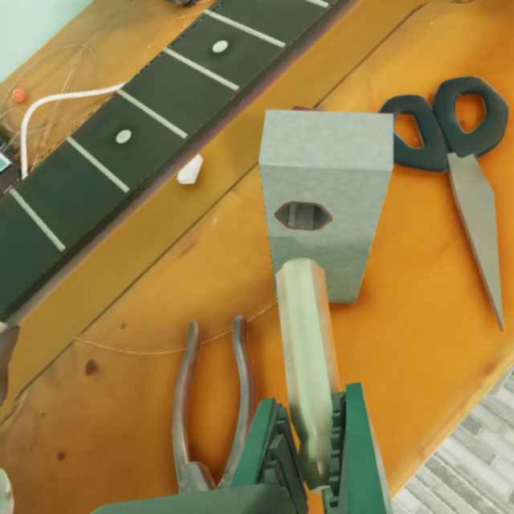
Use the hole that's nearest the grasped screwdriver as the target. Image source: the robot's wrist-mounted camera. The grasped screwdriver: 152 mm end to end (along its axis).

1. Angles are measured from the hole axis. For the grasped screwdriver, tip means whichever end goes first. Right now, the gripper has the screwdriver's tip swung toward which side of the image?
Left
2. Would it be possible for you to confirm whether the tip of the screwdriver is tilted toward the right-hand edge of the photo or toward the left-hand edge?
It is tilted toward the left-hand edge.
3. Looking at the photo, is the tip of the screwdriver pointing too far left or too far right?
It's pointing too far left.
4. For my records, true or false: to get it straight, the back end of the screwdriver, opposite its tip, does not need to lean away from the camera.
False
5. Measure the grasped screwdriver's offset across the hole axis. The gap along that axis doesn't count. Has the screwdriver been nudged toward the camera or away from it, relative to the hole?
Toward it
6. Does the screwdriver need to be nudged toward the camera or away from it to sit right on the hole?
Away from it
